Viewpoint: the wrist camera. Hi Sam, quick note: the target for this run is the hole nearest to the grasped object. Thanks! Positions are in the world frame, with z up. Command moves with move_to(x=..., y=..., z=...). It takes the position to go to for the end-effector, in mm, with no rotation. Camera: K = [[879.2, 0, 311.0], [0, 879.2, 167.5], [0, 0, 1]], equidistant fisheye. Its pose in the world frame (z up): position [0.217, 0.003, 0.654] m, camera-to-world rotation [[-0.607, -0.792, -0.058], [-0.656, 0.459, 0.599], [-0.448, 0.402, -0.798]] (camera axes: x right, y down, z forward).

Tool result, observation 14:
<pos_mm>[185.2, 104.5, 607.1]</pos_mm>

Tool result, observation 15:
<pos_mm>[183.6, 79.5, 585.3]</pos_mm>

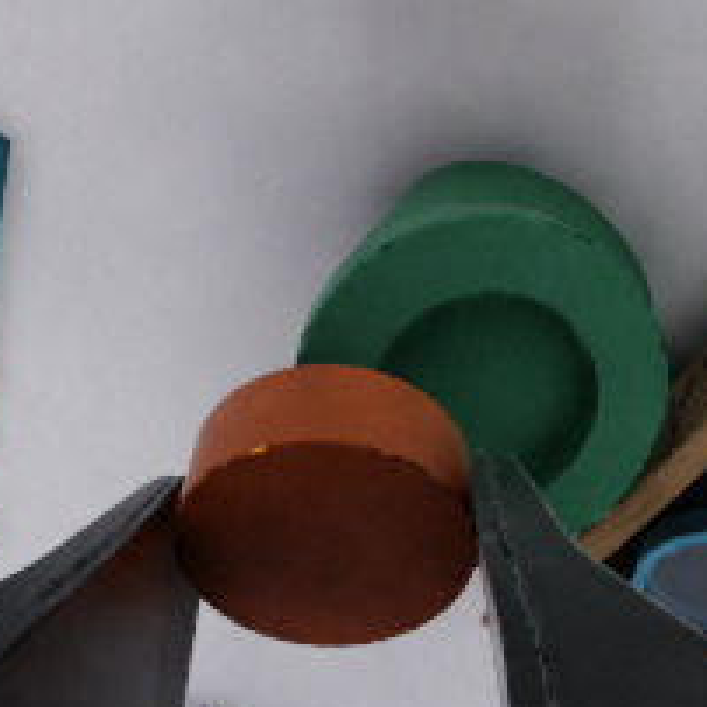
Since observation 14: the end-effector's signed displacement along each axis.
[-1.6, -25.0, -21.8]
